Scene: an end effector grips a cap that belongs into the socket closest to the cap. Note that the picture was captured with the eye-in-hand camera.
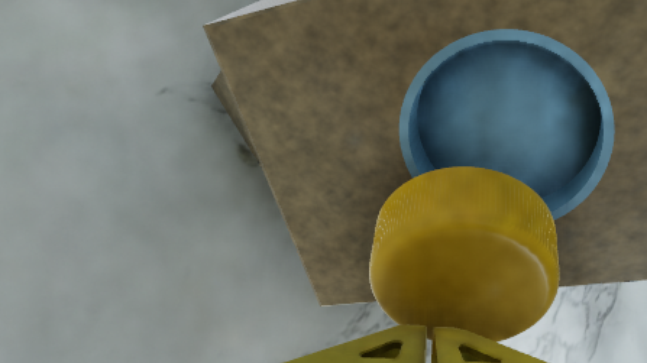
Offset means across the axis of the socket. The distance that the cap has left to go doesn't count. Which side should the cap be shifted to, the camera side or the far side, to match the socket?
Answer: The camera side, 14.9 mm.
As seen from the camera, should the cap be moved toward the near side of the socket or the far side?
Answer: near
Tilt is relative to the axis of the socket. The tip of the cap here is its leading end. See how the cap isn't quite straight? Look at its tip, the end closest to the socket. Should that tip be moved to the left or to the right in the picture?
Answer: Right
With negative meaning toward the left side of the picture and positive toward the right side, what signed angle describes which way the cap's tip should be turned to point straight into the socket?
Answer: +8°
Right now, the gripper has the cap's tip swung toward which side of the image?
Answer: Left
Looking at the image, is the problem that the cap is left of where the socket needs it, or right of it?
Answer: It's left of it.
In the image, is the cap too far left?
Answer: Yes
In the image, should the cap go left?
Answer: No
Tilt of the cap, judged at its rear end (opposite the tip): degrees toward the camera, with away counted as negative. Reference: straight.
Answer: -9°
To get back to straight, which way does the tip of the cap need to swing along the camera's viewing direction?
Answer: Away from the camera
